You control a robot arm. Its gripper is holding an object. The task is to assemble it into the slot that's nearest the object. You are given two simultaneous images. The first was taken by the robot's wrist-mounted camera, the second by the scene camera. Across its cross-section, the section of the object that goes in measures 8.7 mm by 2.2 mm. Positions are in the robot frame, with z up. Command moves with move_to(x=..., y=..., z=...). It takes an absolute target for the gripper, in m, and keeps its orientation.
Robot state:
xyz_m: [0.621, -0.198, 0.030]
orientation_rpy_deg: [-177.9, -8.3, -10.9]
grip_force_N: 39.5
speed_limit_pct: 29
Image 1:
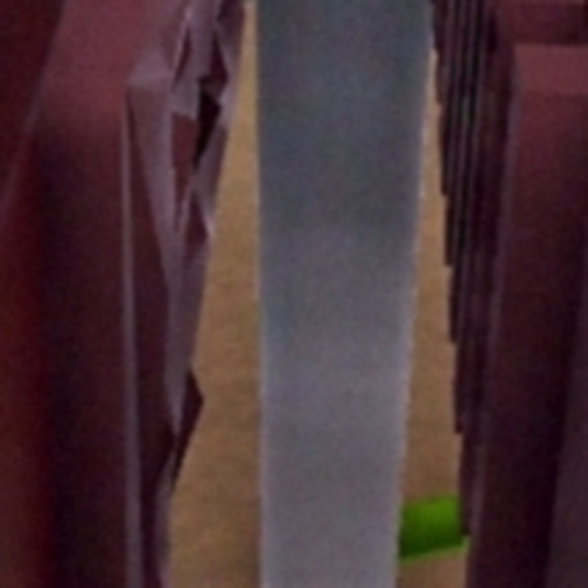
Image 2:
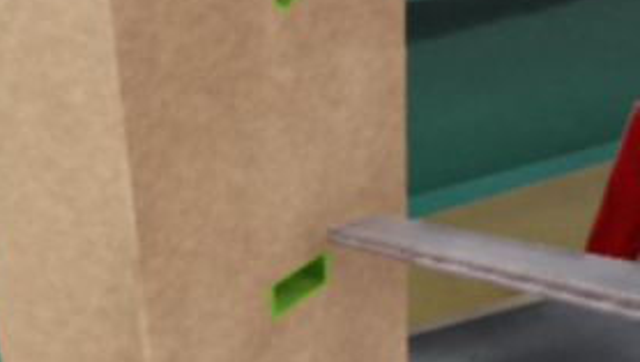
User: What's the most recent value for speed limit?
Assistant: 29%
